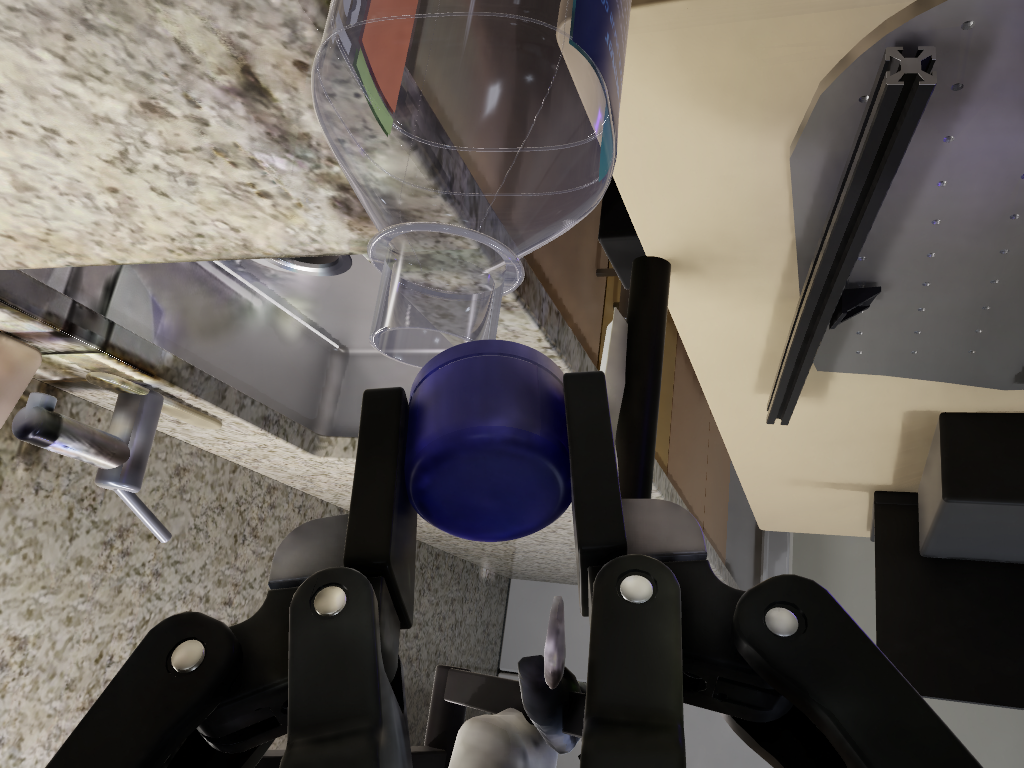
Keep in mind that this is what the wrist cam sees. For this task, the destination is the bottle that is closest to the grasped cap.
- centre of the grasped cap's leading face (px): (490, 402)
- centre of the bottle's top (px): (430, 350)
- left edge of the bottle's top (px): (368, 339)
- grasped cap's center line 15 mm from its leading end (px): (491, 459)
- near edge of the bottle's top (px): (432, 327)
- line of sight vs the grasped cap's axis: 42°
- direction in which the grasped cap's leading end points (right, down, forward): [-0.02, -0.66, 0.75]
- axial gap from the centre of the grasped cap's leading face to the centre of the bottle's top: 1.11 cm
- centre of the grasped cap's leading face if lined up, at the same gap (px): (421, 402)
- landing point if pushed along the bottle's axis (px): (498, 347)
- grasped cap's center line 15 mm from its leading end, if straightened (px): (479, 478)
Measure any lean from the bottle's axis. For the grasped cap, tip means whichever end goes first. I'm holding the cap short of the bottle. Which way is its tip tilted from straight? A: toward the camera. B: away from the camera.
B
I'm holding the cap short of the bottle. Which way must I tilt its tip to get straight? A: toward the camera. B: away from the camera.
A
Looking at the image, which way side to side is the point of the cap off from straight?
Left
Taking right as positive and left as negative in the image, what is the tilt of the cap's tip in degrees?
-4°
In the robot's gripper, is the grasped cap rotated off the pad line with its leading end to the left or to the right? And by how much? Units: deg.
0°
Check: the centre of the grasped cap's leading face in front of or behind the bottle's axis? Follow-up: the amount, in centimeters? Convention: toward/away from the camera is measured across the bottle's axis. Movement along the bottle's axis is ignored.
0.75 cm in front
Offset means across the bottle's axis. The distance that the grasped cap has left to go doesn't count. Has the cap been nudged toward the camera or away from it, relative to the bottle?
Toward it
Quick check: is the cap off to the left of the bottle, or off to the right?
It's off to the right.
